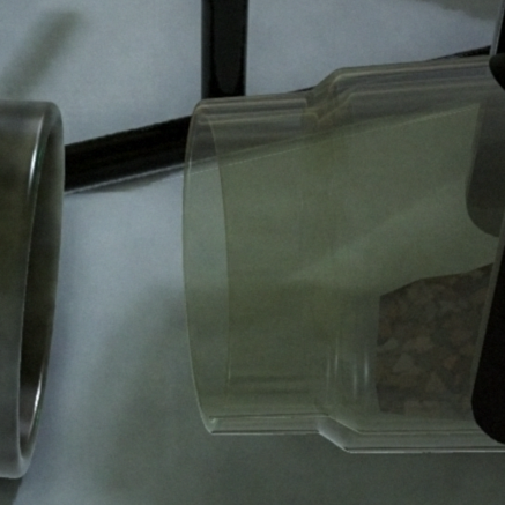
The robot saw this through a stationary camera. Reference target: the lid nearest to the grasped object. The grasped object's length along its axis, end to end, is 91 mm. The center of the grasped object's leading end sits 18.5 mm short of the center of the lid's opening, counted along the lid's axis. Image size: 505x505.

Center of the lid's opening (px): (42, 292)
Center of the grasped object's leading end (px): (207, 268)
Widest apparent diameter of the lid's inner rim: 334 px
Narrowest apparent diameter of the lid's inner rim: 30 px
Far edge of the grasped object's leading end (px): (227, 268)
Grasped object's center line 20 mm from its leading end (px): (390, 259)
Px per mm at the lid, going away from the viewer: 0.8
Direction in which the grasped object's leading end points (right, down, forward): [-0.95, 0.03, 0.32]
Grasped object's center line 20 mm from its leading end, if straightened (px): (388, 283)
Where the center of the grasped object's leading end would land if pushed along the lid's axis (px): (45, 254)
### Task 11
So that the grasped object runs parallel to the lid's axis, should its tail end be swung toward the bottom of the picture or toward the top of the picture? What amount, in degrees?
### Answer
7° down
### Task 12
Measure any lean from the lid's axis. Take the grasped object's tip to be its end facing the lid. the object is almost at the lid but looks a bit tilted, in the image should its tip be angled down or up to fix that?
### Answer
its tip should be angled up.
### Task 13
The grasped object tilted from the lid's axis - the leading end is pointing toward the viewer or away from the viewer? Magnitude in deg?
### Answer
8° away
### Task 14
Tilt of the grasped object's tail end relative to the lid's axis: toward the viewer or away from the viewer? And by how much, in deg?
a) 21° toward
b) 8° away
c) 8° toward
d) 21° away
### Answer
c
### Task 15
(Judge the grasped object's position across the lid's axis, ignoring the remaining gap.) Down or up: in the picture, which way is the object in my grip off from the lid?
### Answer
up
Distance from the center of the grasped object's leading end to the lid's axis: 4.3 mm
